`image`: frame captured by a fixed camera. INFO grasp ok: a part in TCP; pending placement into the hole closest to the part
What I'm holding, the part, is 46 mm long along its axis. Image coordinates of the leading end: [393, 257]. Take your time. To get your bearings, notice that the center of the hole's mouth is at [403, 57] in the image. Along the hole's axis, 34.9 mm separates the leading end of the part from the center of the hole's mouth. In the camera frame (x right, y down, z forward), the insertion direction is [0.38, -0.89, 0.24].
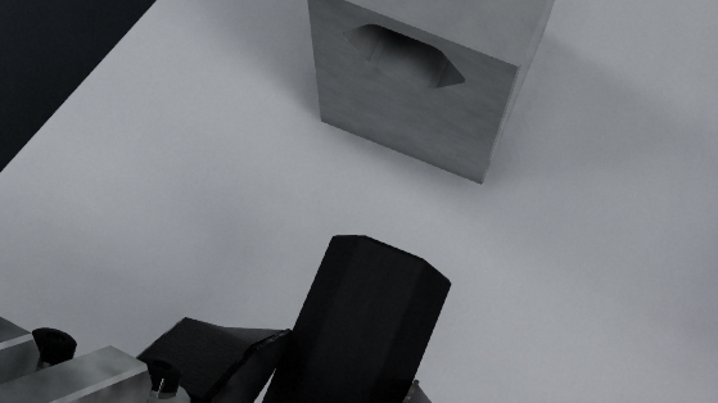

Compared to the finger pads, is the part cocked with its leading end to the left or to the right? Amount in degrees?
0°
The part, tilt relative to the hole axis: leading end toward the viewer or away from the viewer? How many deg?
toward, 1°
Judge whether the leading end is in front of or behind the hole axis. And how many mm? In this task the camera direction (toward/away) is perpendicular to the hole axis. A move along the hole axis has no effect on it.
in front, 2 mm
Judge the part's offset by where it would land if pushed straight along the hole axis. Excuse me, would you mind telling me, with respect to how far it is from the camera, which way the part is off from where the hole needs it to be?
Too near the camera
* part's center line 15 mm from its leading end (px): [360, 337]
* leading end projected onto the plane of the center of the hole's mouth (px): [466, 80]
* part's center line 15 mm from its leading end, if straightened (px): [359, 337]
